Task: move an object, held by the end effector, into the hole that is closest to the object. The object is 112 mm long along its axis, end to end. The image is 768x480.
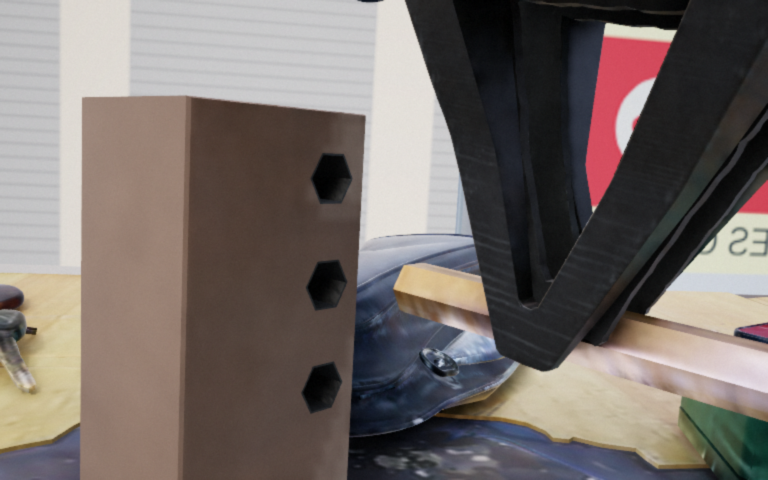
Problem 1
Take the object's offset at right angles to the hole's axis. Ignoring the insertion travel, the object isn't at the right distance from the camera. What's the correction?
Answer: Move it farther from the camera.

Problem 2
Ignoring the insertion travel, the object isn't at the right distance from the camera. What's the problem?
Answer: It's too close to the camera.

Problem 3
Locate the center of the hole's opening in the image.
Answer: (327, 284)

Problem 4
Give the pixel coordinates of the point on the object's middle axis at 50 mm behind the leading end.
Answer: (640, 346)

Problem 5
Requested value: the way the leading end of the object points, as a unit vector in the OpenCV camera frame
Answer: [-0.73, -0.16, 0.66]

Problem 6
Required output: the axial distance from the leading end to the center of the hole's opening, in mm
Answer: 24.5 mm

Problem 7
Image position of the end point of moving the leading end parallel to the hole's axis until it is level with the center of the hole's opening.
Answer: (326, 267)

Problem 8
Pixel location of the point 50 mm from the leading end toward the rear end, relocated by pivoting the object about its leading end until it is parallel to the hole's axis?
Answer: (641, 336)
